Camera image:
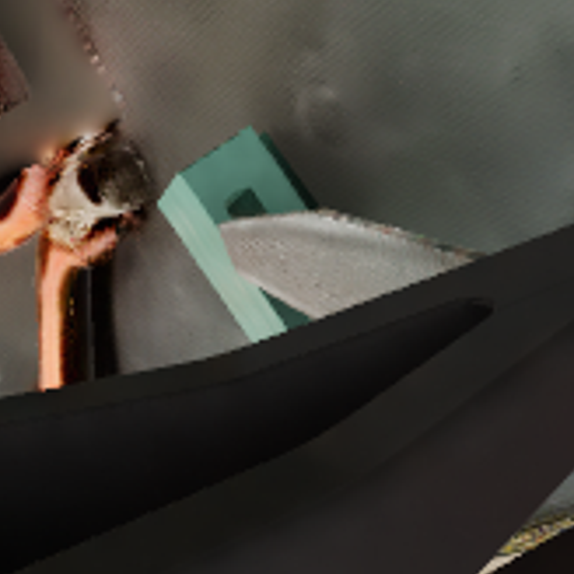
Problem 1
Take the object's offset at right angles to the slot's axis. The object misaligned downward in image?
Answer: Yes
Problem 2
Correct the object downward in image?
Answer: No
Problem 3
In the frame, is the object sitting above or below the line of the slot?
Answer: Below
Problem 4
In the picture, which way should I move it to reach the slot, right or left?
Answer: right
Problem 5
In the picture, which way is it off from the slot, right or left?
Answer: left
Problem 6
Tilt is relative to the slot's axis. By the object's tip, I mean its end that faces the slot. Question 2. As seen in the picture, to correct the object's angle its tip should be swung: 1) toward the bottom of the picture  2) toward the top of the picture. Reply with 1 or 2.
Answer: 1
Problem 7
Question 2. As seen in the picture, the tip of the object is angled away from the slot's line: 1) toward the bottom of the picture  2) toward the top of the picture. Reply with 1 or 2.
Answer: 2
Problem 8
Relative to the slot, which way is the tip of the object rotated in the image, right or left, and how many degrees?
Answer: Left, 8 degrees
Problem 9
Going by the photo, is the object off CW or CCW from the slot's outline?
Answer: It's off 10° CW.
